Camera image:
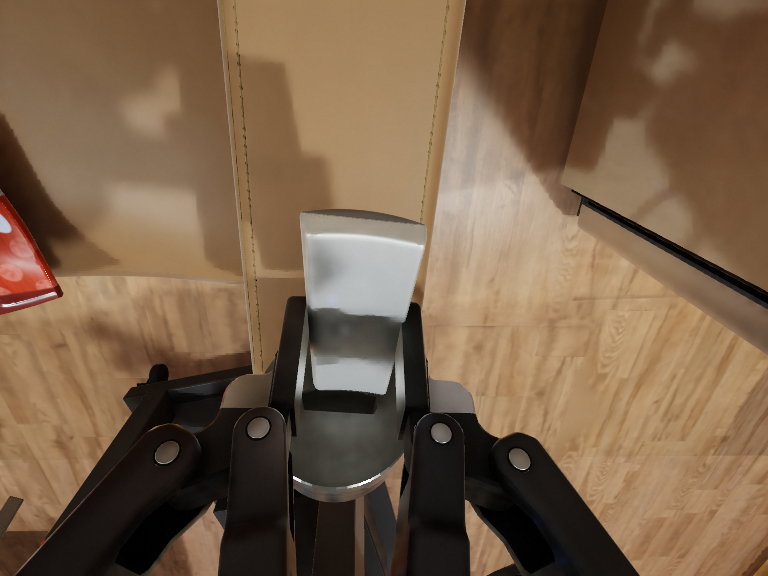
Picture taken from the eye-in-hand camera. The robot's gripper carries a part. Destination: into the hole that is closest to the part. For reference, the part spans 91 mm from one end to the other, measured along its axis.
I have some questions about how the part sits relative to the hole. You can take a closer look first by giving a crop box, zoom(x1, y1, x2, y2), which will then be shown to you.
zoom(200, 130, 530, 460)
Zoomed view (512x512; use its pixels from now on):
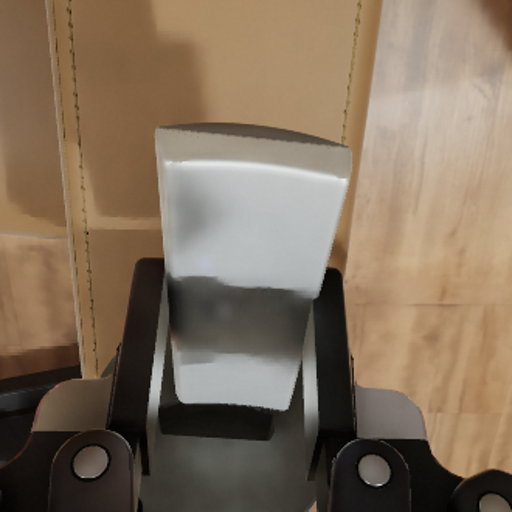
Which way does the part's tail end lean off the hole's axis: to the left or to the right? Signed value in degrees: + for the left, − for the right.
0
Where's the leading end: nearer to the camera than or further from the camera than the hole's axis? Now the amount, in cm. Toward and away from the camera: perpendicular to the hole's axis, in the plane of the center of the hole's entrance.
further, 0.3 cm
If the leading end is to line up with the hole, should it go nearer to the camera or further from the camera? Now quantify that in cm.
nearer, 0.3 cm
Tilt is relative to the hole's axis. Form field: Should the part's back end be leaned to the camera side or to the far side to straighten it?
The back end should be leaned 4° to the camera side.
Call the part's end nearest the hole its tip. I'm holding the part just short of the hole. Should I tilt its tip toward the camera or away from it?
Away from the camera.
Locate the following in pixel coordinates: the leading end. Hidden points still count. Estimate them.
x=233, y=394
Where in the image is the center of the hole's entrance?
x=215, y=417
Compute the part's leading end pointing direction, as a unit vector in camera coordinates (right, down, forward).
[-0.10, 0.62, 0.78]
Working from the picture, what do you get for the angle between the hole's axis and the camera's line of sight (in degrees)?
19 degrees
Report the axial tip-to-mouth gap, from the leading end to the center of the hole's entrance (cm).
0.9 cm
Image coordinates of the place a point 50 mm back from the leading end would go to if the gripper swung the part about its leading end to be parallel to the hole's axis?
x=240, y=304
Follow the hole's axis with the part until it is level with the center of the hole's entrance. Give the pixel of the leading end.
x=232, y=405
